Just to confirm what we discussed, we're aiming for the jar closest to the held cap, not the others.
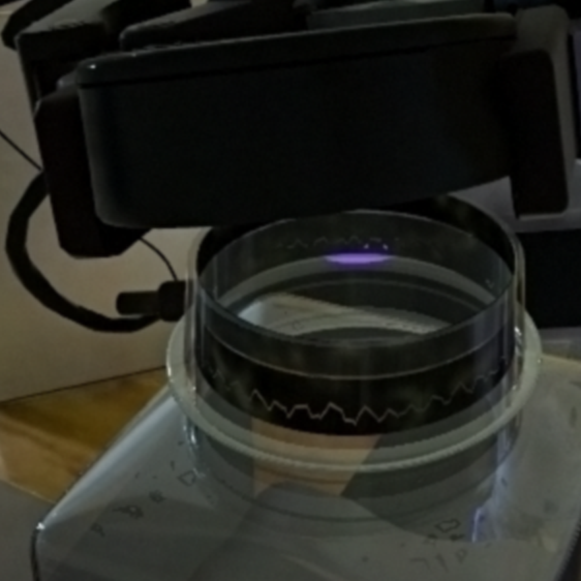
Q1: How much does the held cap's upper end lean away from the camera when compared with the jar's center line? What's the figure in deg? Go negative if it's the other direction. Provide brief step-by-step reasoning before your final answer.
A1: If it were straight, the held cap would be seen about 63° from end-on
It's seen about 83° from end-on
Its upper end leans 83 - 63 = 20° away from the camera, so its leading end points towards the camera
=> 20

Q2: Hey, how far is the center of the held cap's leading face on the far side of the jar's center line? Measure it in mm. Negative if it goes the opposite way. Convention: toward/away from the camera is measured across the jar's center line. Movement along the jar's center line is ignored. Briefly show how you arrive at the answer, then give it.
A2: Leading end at (320, 186), jar at (358, 251)
Gap along the axis ≈ 17.8 mm
Pushed straight on, it lands at (321, 303)
Its miss has a component of 51.4 px towards the camera
Scale that way ≈ 3.75 px/mm
Offset = 51.4 / 3.75 = 13.7 mm
=> -13.7
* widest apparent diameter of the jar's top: 338 px
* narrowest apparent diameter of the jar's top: 171 px
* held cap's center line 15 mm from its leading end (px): (305, 69)
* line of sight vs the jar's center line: 60°
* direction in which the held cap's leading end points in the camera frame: [0.11, 0.99, 0.10]
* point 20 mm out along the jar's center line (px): (359, 126)
